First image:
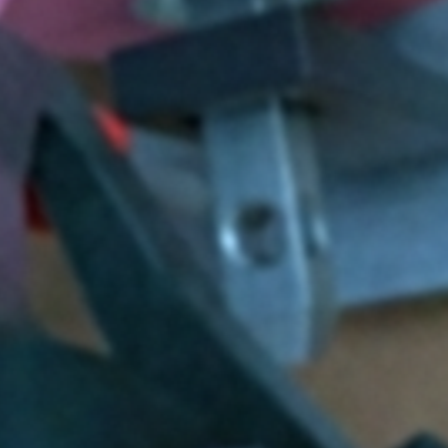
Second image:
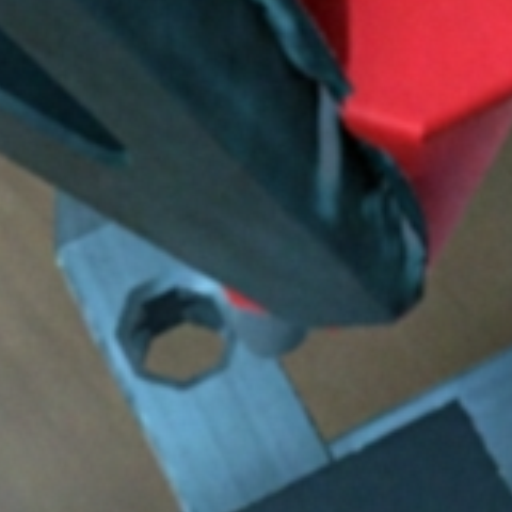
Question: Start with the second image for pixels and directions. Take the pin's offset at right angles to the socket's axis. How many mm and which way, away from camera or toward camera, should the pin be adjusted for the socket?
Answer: 3 mm away from the camera.
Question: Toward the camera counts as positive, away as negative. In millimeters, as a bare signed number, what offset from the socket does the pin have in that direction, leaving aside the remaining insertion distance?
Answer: 3
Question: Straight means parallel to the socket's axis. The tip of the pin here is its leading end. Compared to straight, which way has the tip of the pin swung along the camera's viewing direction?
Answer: Away from the camera
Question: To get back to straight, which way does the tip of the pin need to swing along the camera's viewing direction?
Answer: Toward the camera
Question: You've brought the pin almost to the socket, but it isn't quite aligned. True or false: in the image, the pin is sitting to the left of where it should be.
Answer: False
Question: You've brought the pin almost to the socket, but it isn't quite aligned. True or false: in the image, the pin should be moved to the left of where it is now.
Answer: True
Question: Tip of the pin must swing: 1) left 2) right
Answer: 2
